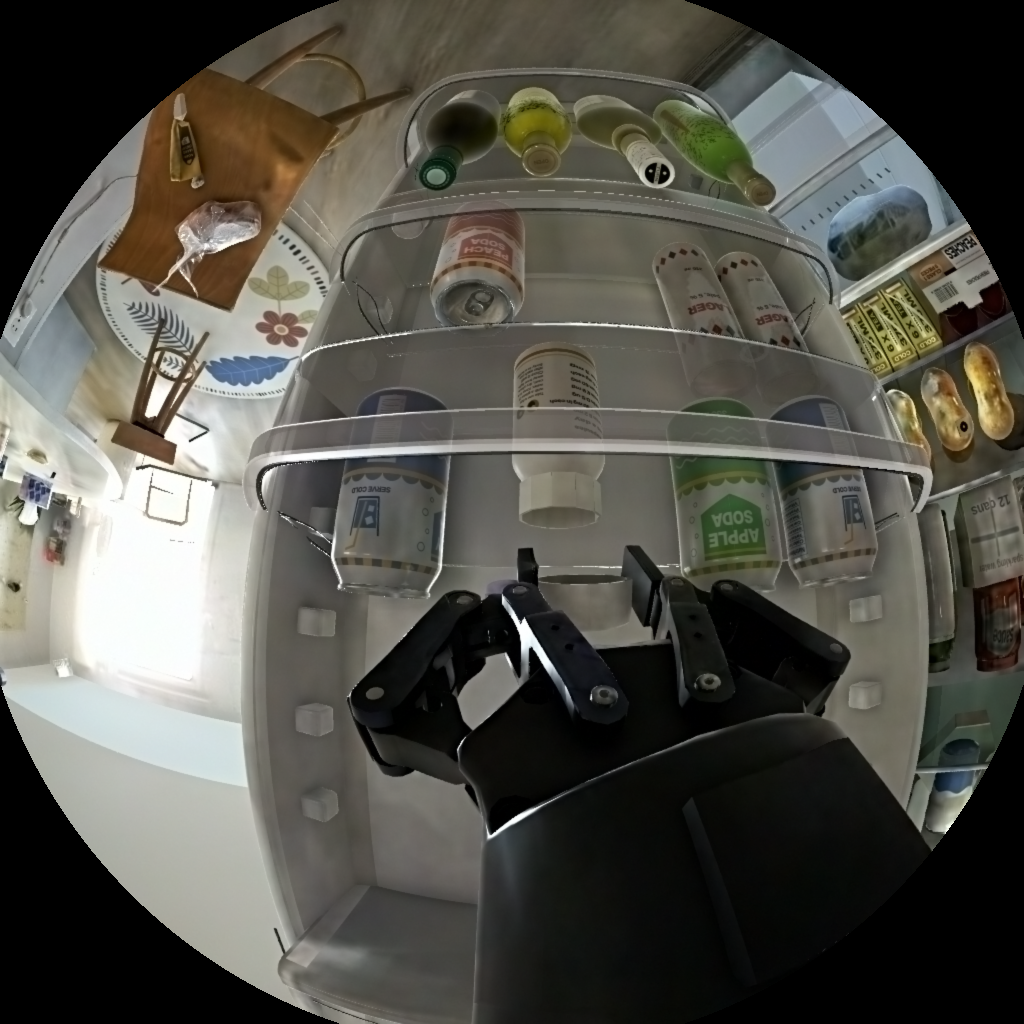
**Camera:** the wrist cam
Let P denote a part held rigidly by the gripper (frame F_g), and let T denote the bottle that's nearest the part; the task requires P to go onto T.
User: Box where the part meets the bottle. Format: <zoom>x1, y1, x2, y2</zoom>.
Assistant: <zoom>450, 470, 650, 670</zoom>
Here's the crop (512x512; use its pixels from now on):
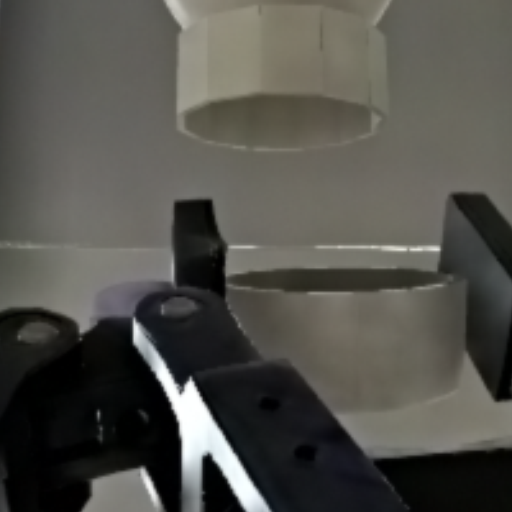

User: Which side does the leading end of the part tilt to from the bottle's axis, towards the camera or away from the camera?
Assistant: towards

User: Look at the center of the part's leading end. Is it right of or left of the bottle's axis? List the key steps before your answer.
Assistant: Leading end at (337, 278), bottle at (281, 124)
Gap along the axis ≈ 27.4 mm
Pushed straight on, it lands at (335, 122)
Its miss has a component of 53.7 px right
Scale that way ≈ 5.65 px/mm
Offset = 53.7 / 5.65 = 9.5 mm
So: right

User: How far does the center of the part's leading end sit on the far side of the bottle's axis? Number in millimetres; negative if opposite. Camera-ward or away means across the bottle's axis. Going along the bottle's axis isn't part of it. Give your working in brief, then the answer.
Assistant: Leading end at (337, 278), bottle at (281, 124)
Gap along the axis ≈ 27.4 mm
Pushed straight on, it lands at (335, 122)
Its miss has a component of 1.3 px towards the camera
Scale that way ≈ 1.5 px/mm
Offset = 1.3 / 1.5 = 0.9 mm
So: -0.9
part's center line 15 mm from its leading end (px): (336, 364)
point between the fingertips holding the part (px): (325, 245)
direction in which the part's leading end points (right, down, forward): [0.00, -1.00, 0.08]
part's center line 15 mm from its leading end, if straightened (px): (336, 366)
